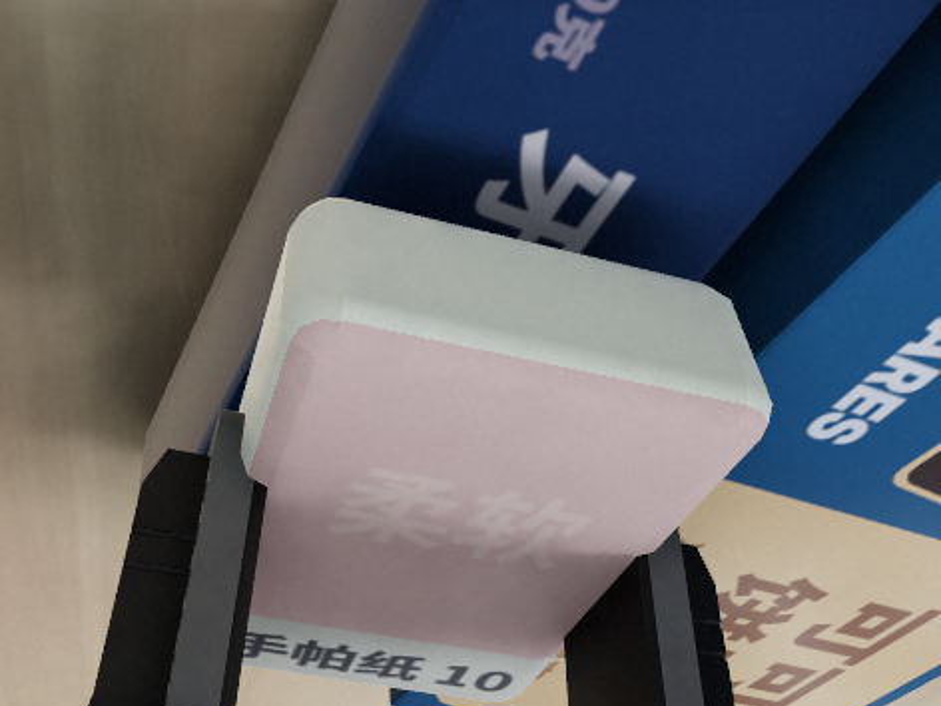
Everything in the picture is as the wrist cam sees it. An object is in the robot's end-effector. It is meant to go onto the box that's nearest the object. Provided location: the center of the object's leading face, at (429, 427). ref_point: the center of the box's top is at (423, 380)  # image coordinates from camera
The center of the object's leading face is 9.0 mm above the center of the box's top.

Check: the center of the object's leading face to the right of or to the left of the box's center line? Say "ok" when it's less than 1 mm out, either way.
ok
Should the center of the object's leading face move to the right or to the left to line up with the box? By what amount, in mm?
left, 0.5 mm
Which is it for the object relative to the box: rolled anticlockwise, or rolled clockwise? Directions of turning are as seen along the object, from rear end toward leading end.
anticlockwise
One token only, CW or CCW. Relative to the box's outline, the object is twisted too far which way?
CCW
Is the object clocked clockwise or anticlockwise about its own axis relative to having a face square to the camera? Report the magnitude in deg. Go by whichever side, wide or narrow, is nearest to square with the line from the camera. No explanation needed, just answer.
clockwise, 19.6 degrees
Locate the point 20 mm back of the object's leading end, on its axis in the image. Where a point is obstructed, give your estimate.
(430, 547)
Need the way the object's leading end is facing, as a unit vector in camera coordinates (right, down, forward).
[-0.01, -0.73, 0.68]
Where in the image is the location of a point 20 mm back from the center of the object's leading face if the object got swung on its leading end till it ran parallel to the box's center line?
(433, 548)
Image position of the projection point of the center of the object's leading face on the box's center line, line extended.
(425, 427)
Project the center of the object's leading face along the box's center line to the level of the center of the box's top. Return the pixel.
(427, 380)
